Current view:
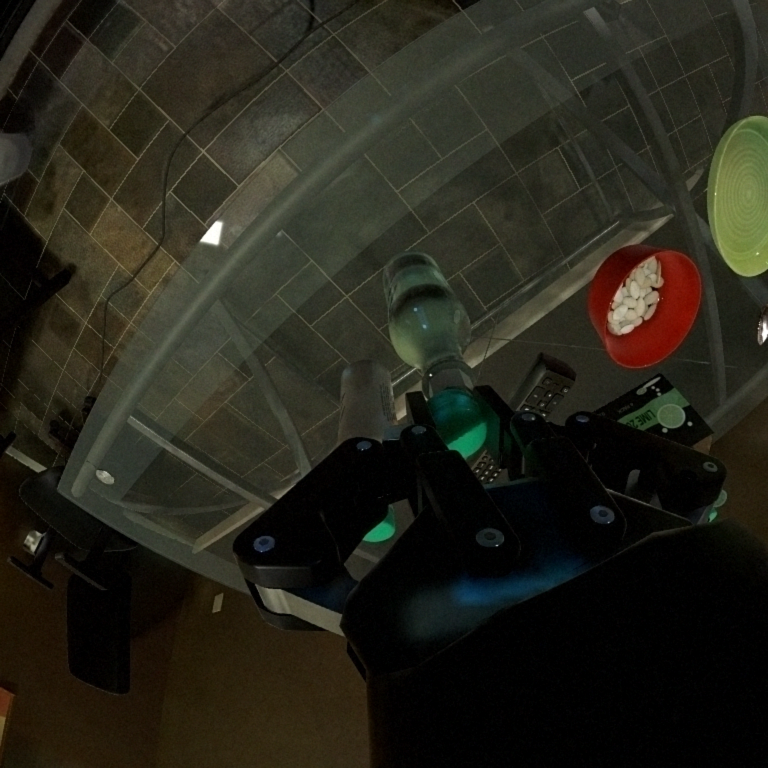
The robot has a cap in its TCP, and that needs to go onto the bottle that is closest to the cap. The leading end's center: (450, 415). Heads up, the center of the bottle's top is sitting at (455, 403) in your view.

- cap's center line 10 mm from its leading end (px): (454, 426)
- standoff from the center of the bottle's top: 7 mm
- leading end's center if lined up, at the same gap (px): (458, 412)
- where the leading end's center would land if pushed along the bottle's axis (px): (447, 405)
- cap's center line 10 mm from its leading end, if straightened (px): (454, 431)

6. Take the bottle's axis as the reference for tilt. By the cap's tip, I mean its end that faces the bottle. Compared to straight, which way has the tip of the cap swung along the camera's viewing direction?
Away from the camera

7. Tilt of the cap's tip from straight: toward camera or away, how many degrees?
Away, 12°

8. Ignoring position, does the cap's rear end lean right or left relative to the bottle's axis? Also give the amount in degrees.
4 deg right

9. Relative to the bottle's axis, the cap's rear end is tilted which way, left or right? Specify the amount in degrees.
4 deg right

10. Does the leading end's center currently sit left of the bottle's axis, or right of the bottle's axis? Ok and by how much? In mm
4 mm left

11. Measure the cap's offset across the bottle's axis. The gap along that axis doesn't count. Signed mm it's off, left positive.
4 mm
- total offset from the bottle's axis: 4 mm
